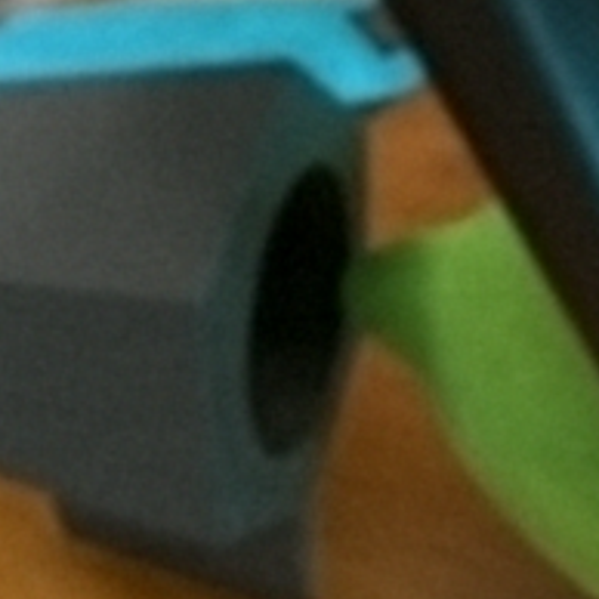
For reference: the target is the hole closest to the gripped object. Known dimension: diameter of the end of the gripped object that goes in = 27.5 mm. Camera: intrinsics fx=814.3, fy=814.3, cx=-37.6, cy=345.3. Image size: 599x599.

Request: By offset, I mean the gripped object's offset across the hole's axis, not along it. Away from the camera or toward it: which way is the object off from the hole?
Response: away
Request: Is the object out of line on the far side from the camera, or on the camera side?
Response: On the far side from the camera, 5.2 mm.
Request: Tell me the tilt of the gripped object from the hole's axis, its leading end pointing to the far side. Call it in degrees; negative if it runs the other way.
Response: -6
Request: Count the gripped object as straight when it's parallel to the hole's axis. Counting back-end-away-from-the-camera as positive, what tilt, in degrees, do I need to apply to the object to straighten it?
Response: -6 degrees
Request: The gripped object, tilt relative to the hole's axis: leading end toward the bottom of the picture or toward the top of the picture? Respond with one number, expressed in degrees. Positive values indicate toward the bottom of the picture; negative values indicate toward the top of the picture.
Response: -7
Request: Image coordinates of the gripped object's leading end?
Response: (342, 279)
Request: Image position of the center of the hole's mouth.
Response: (304, 313)
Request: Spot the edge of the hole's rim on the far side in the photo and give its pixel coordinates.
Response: (346, 315)
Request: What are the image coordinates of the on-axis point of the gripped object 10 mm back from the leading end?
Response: (458, 303)
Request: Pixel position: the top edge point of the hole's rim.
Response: (326, 161)
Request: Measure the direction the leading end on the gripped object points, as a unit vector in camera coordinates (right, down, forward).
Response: [-0.81, -0.26, 0.53]
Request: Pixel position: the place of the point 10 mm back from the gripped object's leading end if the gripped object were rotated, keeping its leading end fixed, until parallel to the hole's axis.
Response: (460, 290)
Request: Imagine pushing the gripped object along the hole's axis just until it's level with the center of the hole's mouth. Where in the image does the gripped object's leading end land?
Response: (326, 278)
